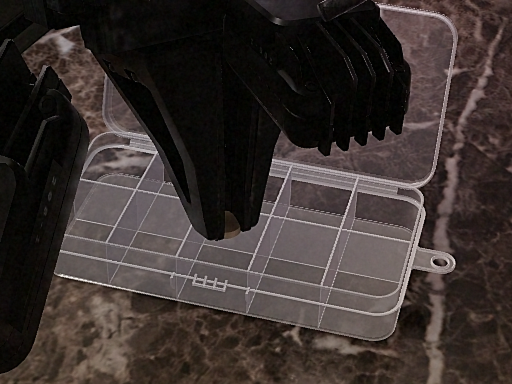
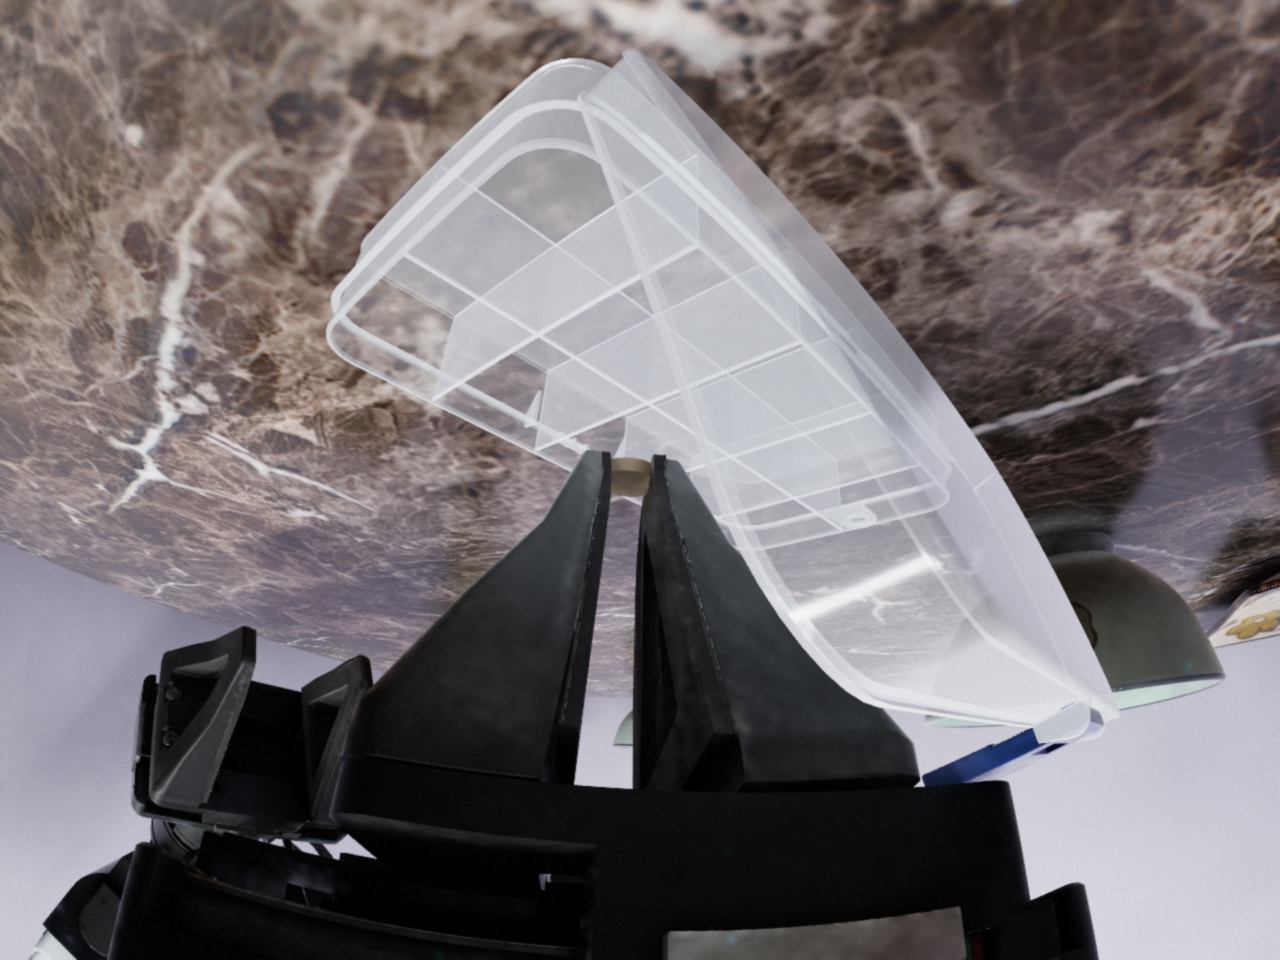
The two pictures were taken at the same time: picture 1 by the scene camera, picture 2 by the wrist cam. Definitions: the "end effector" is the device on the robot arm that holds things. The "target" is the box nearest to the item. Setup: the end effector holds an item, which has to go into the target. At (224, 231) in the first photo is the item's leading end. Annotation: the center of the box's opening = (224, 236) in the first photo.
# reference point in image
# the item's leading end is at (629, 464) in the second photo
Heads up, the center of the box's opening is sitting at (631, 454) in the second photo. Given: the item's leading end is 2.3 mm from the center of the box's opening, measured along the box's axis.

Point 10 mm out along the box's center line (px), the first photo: (224, 213)
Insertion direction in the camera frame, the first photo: [-0.03, 0.79, 0.62]
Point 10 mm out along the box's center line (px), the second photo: (627, 500)
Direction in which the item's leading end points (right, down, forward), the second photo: [0.06, -0.90, 0.43]
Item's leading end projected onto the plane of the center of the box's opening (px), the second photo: (630, 454)
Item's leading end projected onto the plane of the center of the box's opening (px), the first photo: (224, 236)
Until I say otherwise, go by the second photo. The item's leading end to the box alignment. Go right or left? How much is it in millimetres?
0.3 mm right
